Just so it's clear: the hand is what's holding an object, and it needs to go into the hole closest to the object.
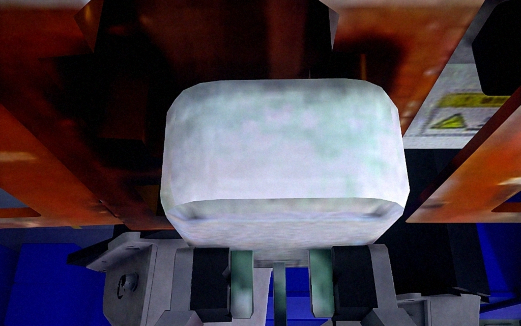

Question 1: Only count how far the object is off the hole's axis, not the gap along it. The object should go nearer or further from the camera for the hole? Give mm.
Nearer, 4 mm.

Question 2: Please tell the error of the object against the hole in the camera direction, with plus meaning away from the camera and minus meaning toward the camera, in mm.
+4 mm

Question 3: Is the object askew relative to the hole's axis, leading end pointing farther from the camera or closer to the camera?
Closer

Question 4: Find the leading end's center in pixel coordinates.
(278, 145)

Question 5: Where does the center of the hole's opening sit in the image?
(221, 103)

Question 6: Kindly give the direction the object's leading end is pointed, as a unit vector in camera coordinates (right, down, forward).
[-0.01, -0.92, 0.39]

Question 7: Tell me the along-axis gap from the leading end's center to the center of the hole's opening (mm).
12 mm

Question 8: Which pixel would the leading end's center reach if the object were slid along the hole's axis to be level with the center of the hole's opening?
(277, 111)
